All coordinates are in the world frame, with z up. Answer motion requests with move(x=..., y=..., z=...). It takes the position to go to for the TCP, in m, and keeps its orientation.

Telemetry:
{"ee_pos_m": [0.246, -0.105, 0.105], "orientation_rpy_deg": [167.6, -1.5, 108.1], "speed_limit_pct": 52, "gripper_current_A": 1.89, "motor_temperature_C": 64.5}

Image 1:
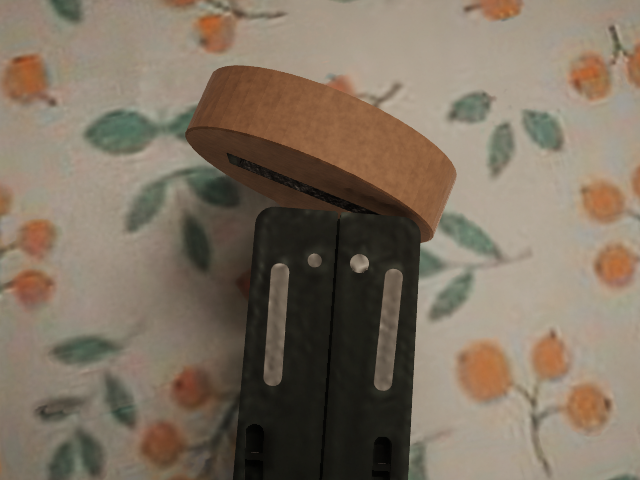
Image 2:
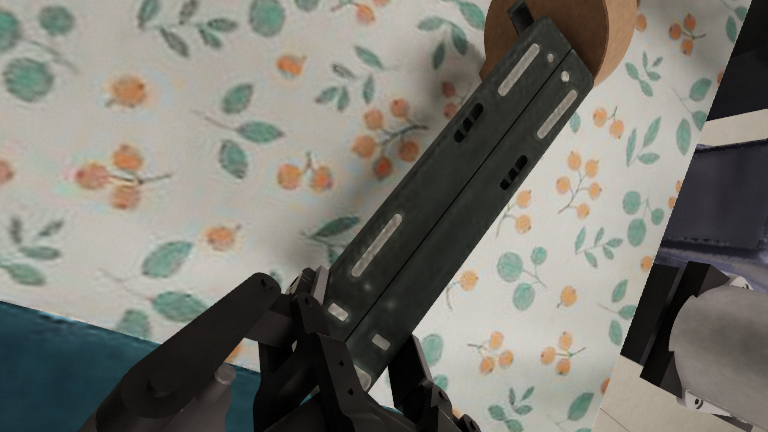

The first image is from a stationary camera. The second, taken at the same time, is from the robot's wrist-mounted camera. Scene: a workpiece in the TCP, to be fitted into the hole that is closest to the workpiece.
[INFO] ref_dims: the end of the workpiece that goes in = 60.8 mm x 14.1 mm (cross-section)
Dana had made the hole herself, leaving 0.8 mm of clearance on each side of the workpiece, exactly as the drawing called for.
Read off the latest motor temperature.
64.5 C
